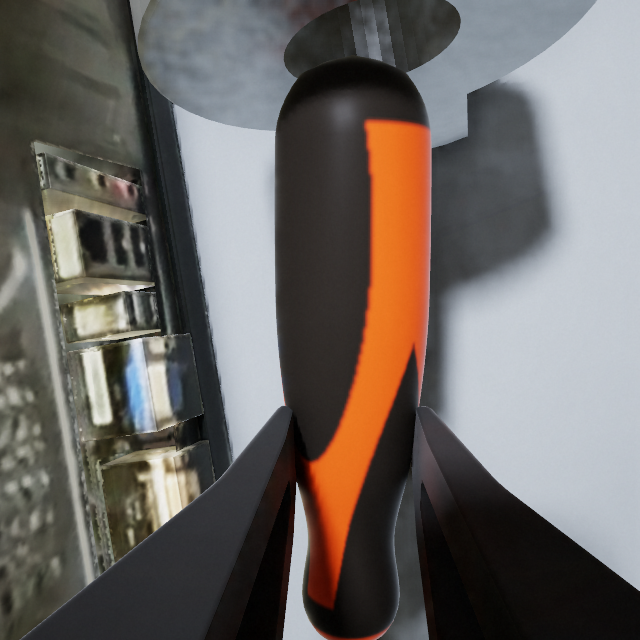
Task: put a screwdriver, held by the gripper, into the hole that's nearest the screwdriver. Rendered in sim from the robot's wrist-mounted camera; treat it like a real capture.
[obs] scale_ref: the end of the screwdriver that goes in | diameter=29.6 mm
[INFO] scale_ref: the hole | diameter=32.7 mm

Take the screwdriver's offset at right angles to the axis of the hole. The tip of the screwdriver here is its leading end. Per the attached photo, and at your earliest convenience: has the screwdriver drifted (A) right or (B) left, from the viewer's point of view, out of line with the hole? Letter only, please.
B
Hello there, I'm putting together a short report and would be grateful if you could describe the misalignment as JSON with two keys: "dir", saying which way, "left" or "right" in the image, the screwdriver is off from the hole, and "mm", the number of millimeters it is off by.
{"dir": "left", "mm": 4}
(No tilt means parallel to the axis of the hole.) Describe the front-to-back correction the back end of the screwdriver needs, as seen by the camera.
Leaning toward the camera
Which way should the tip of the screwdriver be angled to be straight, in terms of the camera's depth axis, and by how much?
Away from the camera, 10°
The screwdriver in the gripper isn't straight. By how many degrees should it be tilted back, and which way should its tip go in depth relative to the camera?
10°, tip away from the camera
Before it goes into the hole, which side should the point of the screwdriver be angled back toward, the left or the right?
It should be angled back toward the left.
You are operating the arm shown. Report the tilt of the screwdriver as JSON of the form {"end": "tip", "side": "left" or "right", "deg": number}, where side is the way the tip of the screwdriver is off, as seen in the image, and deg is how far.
{"end": "tip", "side": "right", "deg": 10}
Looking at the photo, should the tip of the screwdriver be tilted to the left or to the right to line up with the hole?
To the left.
